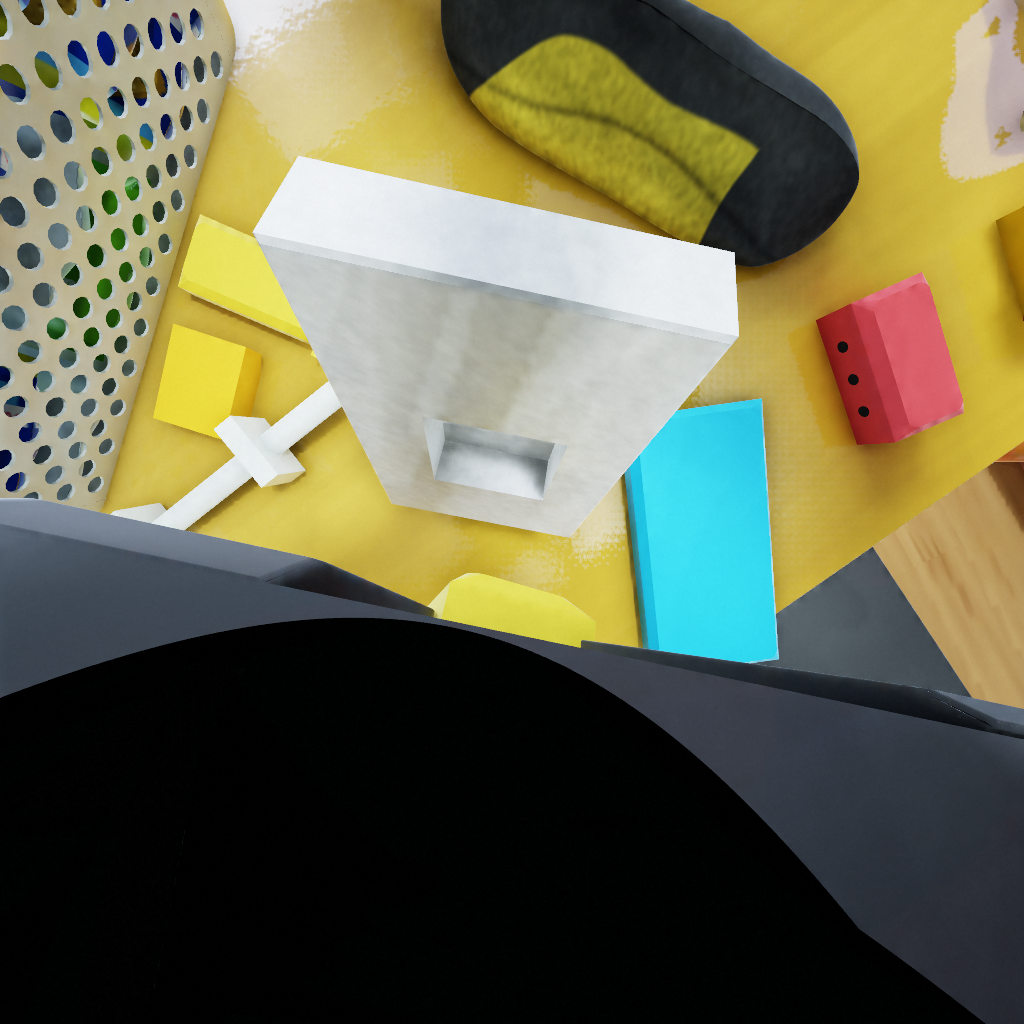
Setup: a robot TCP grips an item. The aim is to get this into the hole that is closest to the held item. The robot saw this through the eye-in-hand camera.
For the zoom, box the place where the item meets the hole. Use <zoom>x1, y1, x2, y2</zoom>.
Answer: <zoom>340, 330, 740, 730</zoom>
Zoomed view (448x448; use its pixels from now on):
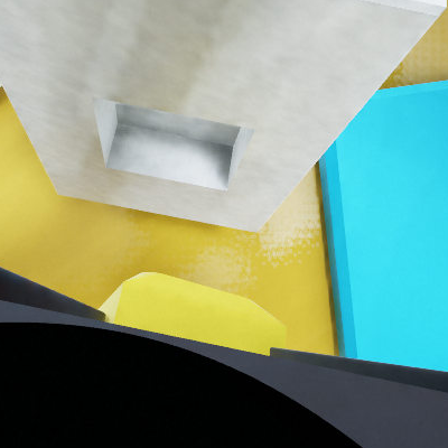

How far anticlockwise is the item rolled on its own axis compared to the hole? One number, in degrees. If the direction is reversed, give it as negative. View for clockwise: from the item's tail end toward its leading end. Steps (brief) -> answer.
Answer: Across its leading end, its midline runs from [122, 282] to [239, 315]
Matched to the hole, that would run from [121, 287] to [244, 311]
So it's rolled about 14° clockwise
=> -14

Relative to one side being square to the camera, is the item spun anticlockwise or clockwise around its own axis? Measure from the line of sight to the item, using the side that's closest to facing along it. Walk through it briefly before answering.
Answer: Across its leading end, its midline runs from [122, 282] to [239, 315]
Square to the camera, that would run from [121, 288] to [245, 310]
So it's rolled about 17° clockwise
=> clockwise

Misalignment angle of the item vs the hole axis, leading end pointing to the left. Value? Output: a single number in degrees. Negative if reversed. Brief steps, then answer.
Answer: Leading end at [183, 299]
10 mm back along its center line: [174, 346]
If it were straight, that would be at [175, 347]
The difference has a component of 0.6 px to the left
At about 4.79 px/mm, that's 0.6 / 4.79 = 0.1 mm
Its tail end leans asin(0.1 / 10) = 1° that way, so its leading end points to the right
=> -1

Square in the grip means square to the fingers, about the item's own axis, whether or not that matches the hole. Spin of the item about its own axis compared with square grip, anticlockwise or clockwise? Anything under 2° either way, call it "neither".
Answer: clockwise

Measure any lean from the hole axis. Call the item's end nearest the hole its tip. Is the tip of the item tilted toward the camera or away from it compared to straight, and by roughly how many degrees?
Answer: Away from the camera, 7°

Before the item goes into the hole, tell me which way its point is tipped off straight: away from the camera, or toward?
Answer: Away

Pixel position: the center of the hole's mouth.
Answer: [169, 151]

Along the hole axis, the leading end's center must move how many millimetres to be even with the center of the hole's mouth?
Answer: 34.9 mm

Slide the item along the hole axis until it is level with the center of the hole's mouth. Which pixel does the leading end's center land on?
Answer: [207, 158]
